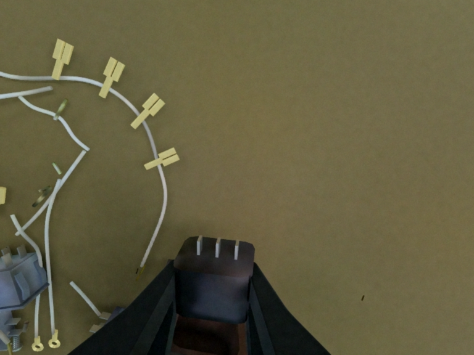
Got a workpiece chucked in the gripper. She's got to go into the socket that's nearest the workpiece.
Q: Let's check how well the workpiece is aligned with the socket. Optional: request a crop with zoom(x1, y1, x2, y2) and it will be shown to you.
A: zoom(90, 175, 270, 355)
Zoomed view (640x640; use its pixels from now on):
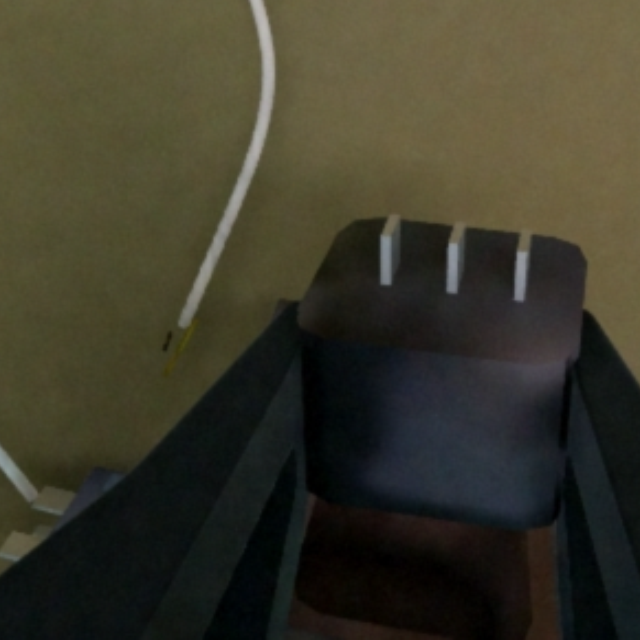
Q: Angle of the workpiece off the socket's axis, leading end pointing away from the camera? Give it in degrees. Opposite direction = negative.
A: 7.6
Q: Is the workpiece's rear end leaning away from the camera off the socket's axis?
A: No
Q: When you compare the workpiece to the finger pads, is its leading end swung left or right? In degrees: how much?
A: Right, 0.2°
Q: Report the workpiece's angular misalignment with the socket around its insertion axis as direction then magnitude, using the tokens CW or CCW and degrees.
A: CW 8.6
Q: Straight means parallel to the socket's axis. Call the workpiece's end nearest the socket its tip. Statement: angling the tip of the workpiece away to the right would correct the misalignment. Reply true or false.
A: false
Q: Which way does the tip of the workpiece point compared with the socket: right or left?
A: Right
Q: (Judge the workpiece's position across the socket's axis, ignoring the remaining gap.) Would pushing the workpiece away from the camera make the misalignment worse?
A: No
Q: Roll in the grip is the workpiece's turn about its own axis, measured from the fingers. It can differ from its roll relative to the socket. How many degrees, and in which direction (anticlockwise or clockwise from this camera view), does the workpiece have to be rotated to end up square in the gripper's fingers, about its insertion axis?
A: 8.6°, anticlockwise
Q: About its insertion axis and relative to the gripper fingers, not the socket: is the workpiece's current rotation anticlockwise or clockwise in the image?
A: clockwise
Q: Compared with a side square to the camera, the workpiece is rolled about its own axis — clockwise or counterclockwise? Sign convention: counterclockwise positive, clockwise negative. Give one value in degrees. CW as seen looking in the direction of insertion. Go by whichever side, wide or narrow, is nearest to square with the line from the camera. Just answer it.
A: -10.0
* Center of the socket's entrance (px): (417, 549)
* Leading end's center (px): (445, 438)
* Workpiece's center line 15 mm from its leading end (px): (448, 330)
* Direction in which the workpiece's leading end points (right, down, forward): [-0.05, 0.93, 0.35]
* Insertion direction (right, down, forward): [-0.29, 0.92, 0.25]
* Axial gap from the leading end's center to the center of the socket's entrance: 2.73 cm
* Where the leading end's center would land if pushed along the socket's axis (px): (384, 620)
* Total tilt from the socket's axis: 14.8°
